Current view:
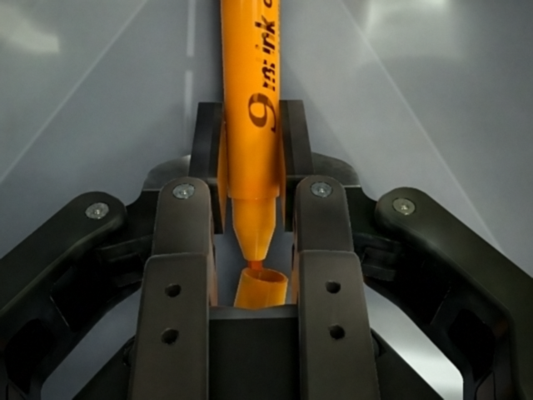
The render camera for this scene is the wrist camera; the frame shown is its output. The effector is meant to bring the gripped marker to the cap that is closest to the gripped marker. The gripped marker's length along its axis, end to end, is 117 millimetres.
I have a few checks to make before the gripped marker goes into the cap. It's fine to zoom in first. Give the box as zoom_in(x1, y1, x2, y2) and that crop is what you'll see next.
zoom_in(200, 190, 320, 310)
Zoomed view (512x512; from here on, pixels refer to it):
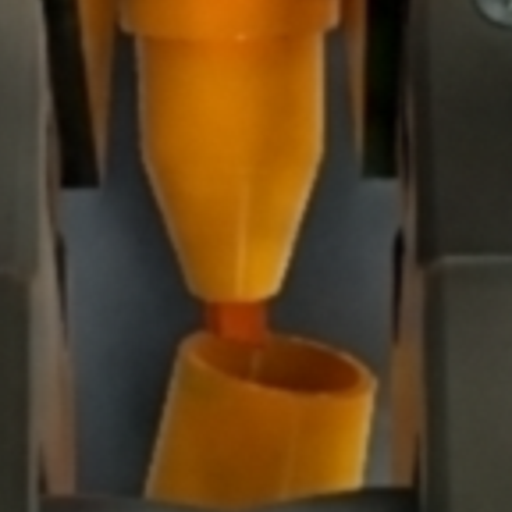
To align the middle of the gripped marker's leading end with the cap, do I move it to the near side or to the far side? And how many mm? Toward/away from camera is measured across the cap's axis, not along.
2 mm to the far side
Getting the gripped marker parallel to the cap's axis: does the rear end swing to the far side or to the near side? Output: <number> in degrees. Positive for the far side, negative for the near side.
1.4
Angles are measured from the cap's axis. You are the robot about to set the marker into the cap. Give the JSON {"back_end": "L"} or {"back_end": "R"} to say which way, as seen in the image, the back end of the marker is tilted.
{"back_end": "L"}
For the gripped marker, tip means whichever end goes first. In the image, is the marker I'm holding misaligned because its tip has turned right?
Yes
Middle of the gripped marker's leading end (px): [241, 351]
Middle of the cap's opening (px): [277, 362]
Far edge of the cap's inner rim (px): [281, 337]
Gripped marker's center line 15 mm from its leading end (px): [238, 164]
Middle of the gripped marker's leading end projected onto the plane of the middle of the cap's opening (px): [239, 364]
